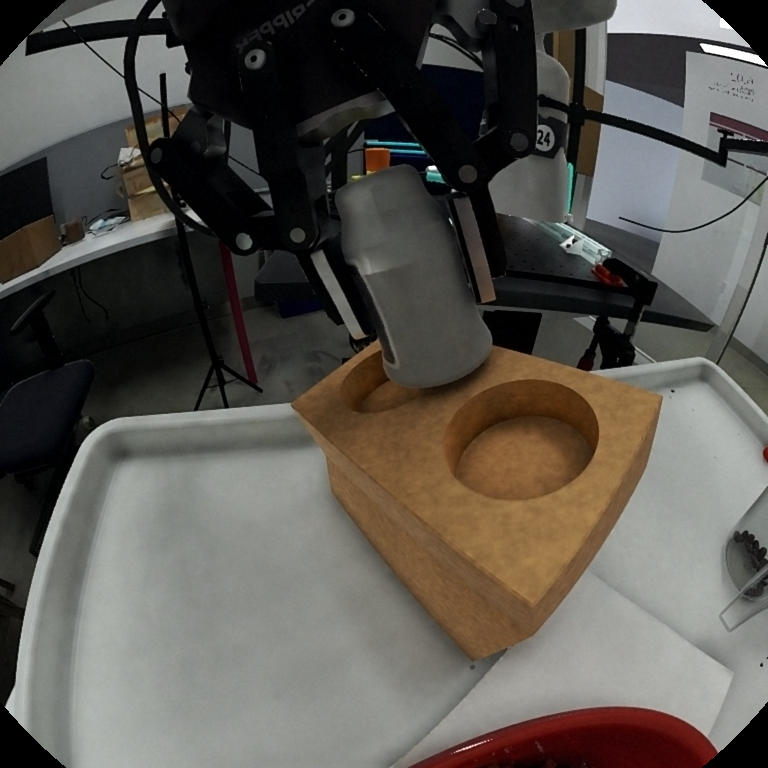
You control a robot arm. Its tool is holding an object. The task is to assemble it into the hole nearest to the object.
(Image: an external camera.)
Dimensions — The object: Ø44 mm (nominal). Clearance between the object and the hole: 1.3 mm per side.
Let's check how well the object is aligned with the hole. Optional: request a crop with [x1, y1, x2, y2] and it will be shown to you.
[250, 100, 610, 460]
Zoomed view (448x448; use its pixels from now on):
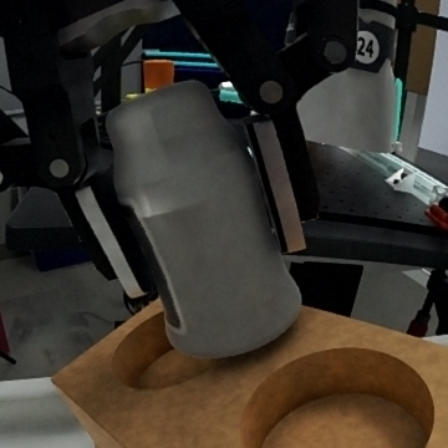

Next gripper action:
Move the object 21.2 mm left and 6.0 mm away from the camera. Then push it straight in.

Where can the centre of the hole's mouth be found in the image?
[174, 340]

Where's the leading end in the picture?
[233, 314]

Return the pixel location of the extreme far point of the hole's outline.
[165, 309]

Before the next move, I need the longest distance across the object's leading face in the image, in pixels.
139 px

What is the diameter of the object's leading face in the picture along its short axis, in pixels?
72 px

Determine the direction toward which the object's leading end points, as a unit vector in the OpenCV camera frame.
[0.35, 0.77, 0.53]

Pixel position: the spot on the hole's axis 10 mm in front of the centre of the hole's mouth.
[163, 316]

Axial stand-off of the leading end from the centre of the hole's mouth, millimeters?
4.4 mm

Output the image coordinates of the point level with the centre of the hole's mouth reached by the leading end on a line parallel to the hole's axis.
[237, 325]

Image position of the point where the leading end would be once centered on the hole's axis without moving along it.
[169, 330]

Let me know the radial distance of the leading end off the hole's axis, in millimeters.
22.0 mm
